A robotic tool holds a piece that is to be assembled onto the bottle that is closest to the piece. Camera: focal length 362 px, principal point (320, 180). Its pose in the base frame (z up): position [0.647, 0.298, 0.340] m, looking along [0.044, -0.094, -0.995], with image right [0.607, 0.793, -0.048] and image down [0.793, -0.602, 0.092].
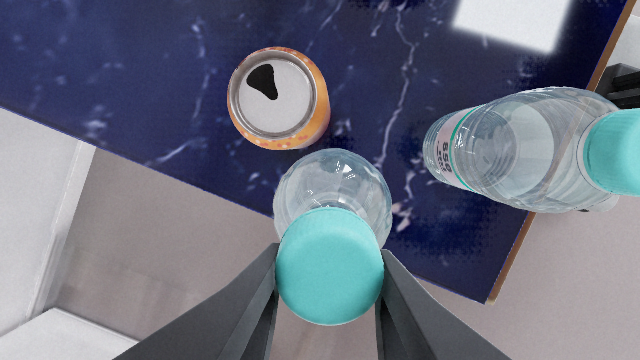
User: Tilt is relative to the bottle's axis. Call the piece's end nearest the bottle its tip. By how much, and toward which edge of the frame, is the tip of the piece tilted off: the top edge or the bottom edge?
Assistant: 7° toward the top edge
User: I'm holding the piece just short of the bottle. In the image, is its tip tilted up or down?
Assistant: Up
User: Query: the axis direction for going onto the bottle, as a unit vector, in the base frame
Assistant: [0.00, 0.00, -1.00]
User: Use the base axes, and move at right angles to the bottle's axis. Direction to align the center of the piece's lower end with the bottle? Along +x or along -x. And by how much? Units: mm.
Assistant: 0.0 mm
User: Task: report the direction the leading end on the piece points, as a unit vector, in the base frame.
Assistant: [-0.11, 0.04, -0.99]
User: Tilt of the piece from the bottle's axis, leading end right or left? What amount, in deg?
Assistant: Left, 2°
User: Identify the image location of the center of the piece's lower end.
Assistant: (328, 254)
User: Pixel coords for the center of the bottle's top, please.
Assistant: (330, 232)
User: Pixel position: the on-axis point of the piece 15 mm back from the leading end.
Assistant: (329, 276)
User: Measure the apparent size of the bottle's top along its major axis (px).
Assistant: 81 px
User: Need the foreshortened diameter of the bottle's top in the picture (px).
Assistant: 78 px
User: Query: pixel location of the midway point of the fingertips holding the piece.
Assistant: (328, 260)
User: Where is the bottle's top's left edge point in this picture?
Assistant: (290, 231)
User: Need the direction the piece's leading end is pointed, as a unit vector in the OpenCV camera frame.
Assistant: [0.02, -0.20, 0.98]
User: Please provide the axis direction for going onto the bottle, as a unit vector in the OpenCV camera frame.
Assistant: [0.05, -0.09, 0.99]
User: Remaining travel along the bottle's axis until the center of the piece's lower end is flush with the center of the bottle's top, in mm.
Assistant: Hard to tell when looking along the axis: about 26 to 42 mm. A look from the side would help.
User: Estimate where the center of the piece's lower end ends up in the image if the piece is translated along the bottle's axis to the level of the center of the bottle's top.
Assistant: (330, 232)
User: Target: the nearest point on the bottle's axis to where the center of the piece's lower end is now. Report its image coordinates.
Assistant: (328, 254)
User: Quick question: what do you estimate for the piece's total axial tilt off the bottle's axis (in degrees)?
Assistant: 7°
